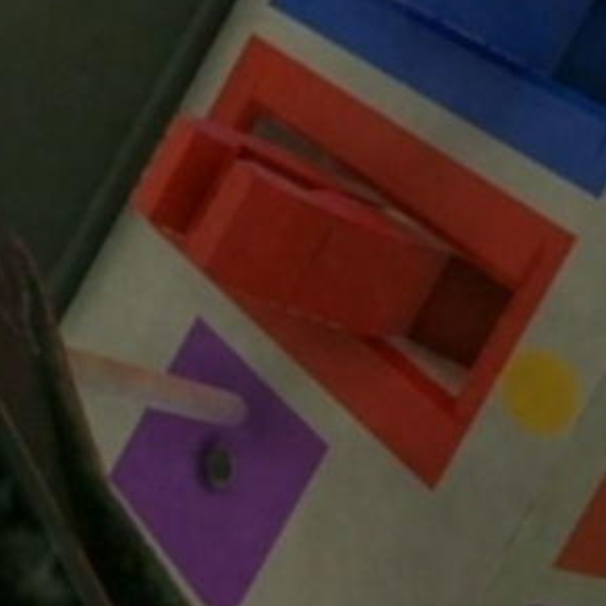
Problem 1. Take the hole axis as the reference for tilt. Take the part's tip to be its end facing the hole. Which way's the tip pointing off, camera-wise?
Away from the camera.
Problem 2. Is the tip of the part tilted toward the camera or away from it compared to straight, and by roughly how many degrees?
Away from the camera, 16°
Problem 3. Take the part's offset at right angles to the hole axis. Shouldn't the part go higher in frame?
No
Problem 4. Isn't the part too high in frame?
Yes
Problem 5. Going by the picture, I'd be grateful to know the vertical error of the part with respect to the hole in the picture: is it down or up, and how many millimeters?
Up, 8.7 mm
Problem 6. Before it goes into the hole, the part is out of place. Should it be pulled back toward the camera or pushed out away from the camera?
Pushed out
